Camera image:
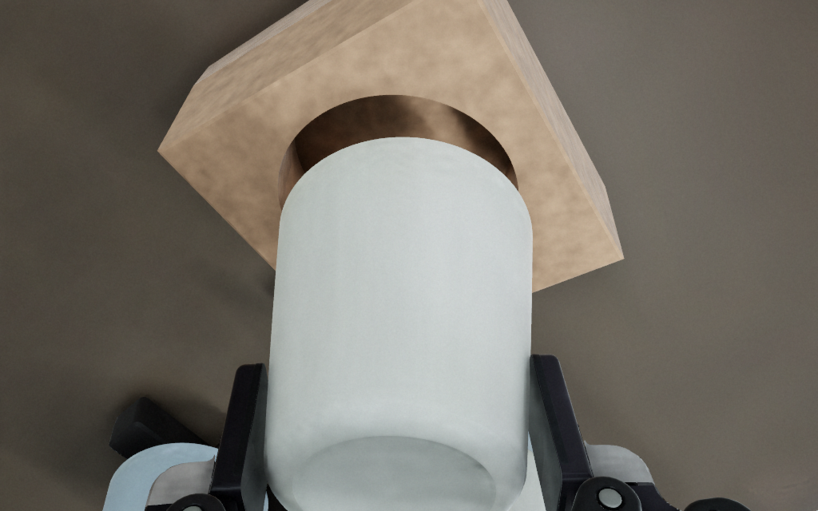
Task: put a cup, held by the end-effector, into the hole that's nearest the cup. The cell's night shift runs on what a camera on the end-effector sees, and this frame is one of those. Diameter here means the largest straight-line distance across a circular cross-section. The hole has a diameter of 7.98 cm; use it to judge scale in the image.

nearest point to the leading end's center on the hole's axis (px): [392, 251]
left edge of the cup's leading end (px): [279, 234]
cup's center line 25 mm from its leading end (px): [402, 302]
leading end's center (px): [405, 243]
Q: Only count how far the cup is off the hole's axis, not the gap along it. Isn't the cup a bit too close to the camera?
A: Yes
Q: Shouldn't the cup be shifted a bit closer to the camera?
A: No
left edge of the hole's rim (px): [277, 191]
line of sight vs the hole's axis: 38°
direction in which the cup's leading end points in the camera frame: [0.03, -0.66, 0.75]
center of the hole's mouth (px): [397, 202]
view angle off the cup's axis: 41°
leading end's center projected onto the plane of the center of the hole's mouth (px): [409, 194]
